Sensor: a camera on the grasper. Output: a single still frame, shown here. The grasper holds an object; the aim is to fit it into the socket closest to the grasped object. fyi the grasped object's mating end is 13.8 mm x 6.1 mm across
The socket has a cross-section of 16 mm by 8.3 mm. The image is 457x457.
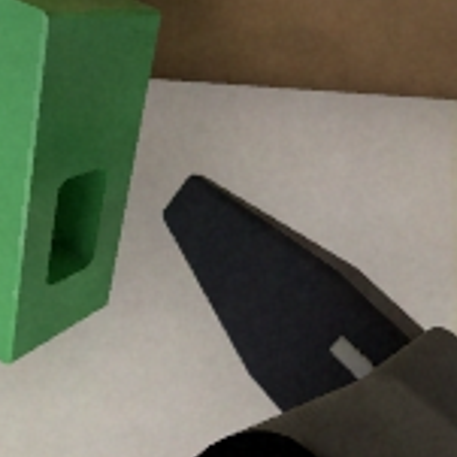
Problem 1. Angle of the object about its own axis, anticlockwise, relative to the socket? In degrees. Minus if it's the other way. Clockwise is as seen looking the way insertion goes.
-16
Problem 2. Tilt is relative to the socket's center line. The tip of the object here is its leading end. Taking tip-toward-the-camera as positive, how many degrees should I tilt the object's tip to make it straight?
2 degrees
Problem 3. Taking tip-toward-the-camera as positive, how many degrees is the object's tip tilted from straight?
-2 degrees
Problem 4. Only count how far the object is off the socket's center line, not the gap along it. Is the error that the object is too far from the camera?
Yes
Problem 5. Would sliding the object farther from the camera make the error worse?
Yes
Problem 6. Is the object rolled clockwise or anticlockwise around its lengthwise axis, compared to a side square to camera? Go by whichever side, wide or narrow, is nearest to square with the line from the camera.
anticlockwise
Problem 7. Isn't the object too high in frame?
Yes
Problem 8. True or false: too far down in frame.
False
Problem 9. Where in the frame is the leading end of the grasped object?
[179, 193]
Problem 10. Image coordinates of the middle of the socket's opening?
[77, 226]
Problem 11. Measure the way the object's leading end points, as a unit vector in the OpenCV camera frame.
[-0.72, -0.65, 0.26]
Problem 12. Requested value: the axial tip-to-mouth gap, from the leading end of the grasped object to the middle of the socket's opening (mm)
6.6
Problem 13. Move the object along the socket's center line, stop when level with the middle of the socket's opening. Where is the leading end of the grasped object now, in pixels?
[141, 174]
